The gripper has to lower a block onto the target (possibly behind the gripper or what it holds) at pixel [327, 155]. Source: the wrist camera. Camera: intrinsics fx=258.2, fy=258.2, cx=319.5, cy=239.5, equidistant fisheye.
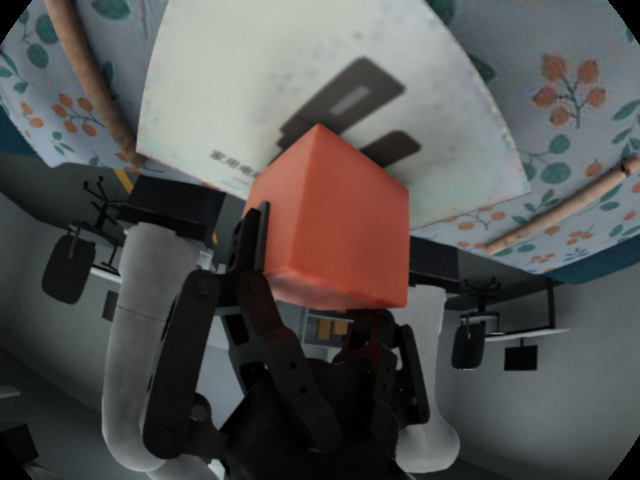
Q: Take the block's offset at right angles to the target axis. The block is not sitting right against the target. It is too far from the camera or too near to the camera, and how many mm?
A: Too far from the camera, by 23.3 mm.

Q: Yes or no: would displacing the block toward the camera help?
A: Yes

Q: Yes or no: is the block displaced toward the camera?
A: No

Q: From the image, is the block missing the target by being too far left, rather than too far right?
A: No

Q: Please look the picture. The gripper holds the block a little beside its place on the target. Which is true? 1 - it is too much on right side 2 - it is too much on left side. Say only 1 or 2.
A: 1

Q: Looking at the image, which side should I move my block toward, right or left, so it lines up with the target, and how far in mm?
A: Left, 2.7 mm
